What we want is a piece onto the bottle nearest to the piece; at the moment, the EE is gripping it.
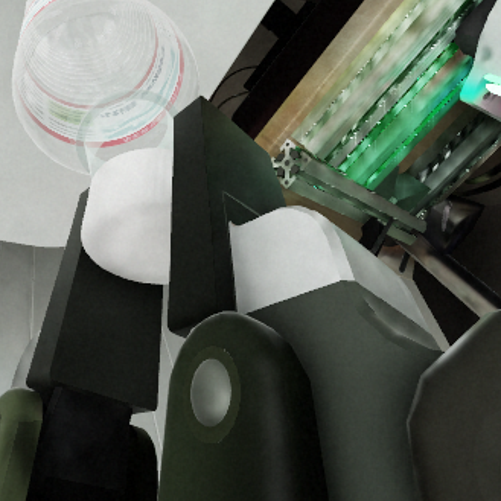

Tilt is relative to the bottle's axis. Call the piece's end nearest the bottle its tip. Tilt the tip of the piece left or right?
Left
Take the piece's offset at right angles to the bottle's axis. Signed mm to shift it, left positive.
0.6 mm
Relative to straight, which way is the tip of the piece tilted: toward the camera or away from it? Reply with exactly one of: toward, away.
toward
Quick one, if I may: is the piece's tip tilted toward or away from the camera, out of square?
Toward
